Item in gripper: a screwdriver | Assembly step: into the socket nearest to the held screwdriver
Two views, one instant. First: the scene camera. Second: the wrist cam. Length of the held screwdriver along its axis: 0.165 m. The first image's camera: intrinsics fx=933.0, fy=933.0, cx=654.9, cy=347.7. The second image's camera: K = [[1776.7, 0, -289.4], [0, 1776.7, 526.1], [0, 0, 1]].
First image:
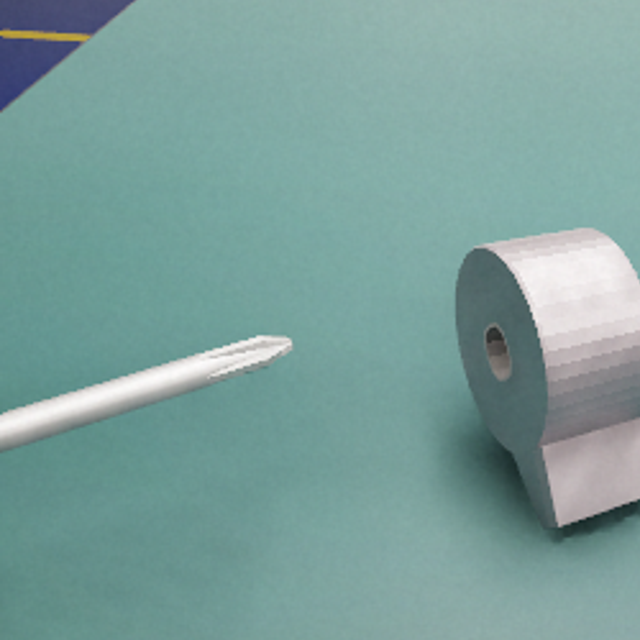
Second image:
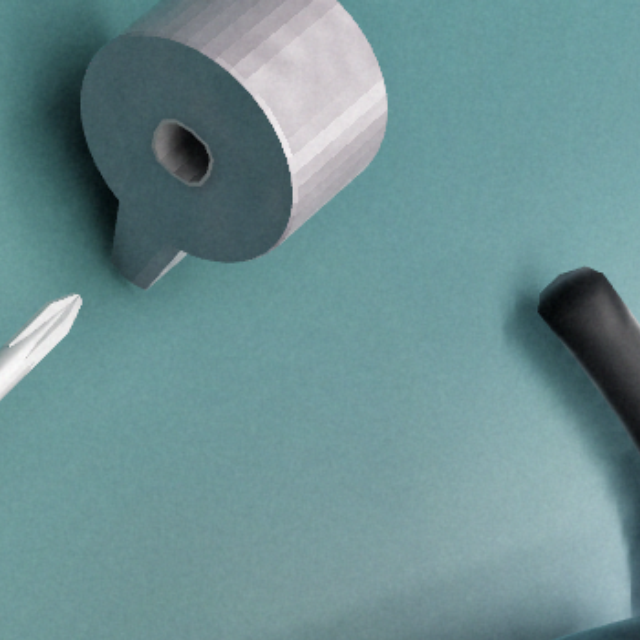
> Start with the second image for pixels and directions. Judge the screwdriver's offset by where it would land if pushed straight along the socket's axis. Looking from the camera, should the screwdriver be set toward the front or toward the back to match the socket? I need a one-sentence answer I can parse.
It should be set toward the back.
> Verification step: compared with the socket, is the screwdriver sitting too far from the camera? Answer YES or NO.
NO
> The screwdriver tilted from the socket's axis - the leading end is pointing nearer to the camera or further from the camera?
Nearer
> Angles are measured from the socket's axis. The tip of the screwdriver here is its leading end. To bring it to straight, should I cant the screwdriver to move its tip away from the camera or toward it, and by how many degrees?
Tip away from the camera, 6°
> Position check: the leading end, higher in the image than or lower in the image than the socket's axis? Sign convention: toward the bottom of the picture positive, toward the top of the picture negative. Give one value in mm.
+5
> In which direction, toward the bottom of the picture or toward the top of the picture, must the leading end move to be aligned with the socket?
Up
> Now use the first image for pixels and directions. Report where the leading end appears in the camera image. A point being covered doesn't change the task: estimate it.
(290, 343)
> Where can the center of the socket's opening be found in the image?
(497, 352)
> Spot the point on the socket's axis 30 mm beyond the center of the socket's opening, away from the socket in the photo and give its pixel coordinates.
(297, 398)
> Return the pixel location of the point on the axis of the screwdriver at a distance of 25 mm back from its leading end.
(77, 409)
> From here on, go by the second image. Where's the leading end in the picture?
(77, 297)
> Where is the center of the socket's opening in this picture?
(182, 152)
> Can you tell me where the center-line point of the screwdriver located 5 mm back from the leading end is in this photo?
(48, 325)
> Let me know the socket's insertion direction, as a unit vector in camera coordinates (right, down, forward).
[0.73, -0.60, 0.33]
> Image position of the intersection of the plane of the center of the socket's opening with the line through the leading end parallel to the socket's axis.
(243, 156)
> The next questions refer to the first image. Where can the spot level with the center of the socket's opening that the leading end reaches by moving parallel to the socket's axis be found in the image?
(502, 301)
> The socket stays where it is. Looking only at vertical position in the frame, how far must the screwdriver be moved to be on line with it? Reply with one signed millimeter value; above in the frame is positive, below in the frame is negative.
-7 mm
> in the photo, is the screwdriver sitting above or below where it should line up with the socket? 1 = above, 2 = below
1
